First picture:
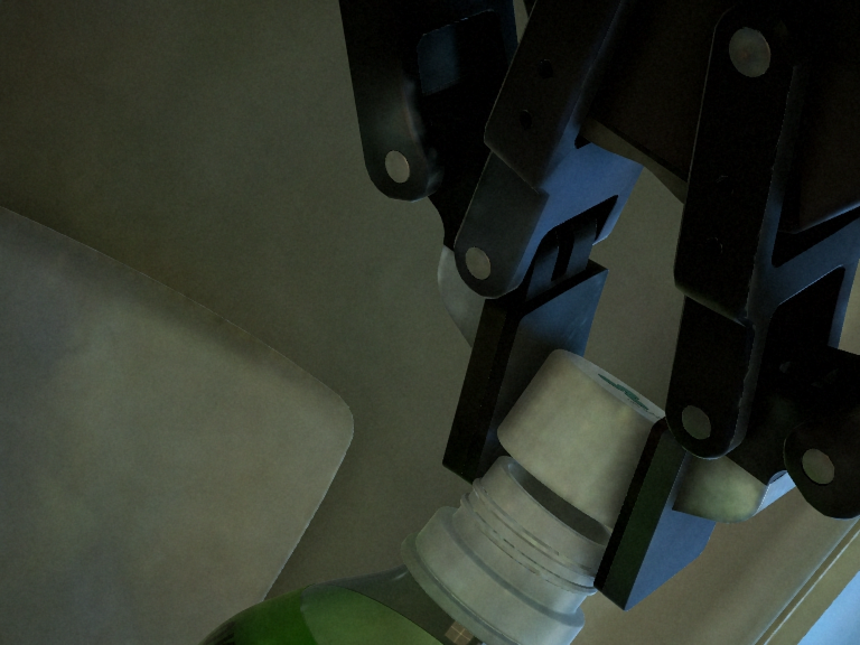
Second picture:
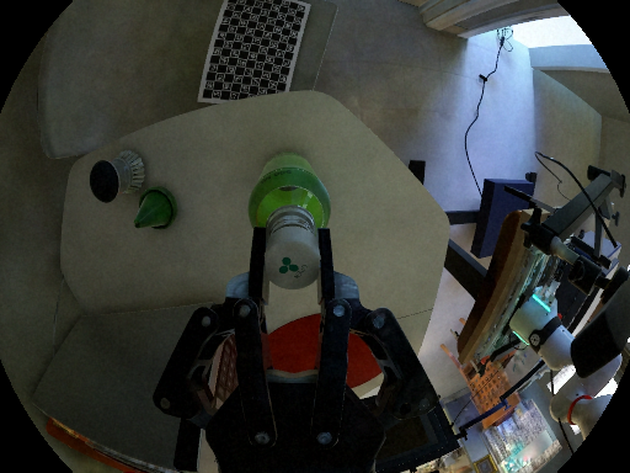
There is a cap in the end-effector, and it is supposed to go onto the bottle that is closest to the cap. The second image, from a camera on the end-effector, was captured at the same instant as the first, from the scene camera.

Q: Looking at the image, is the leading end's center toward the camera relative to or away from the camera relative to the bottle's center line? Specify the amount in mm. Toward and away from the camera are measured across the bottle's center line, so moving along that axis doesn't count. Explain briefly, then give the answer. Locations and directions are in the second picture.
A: The second picture: leading end at (292, 250), bottle at (291, 243)
The first picture: leading end at (571, 487), bottle at (560, 503)
Let g be the gap along the axis, d the offset away from the second picture's camera, and s the offset to the right in the second picture
s ≈ 0.4 mm
In the second picture it looks 3.7 mm out along the axis: 0.46 g + 0.89 d = 3.7
In the first picture it looks 3.1 mm out along the axis: 0.98 g - 0.18 d - 0.06 s = 3.1
Solving: g = 3.6 mm, d = 2.3 mm
Final answer: away, 2.3 mm

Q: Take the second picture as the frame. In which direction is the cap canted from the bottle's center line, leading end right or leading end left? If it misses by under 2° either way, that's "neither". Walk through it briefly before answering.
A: Leading end at (292, 250)
10 mm back along its center line: (292, 259)
If it were straight, that would be at (293, 259)
The difference has a component of 1.1 px left
At about 1.93 px/mm, that's 1.1 / 1.93 = 0.6 mm
Its rear end leans asin(0.6 / 10) = 3° that way, so its leading end points right
Final answer: right

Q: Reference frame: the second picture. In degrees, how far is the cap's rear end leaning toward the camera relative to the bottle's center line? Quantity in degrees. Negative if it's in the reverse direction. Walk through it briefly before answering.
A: If it were straight, the cap would be seen about 29° from end-on
It's seen about 29° from end-on
Its rear end leans 29 - 29 = 0°
Final answer: 0
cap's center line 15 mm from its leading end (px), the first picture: (624, 410)
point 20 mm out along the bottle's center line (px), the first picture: (636, 406)
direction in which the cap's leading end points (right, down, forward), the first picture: [-0.56, 0.82, 0.13]
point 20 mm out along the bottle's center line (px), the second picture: (292, 262)
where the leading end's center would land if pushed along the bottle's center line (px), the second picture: (292, 247)
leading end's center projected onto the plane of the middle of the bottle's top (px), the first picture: (557, 504)
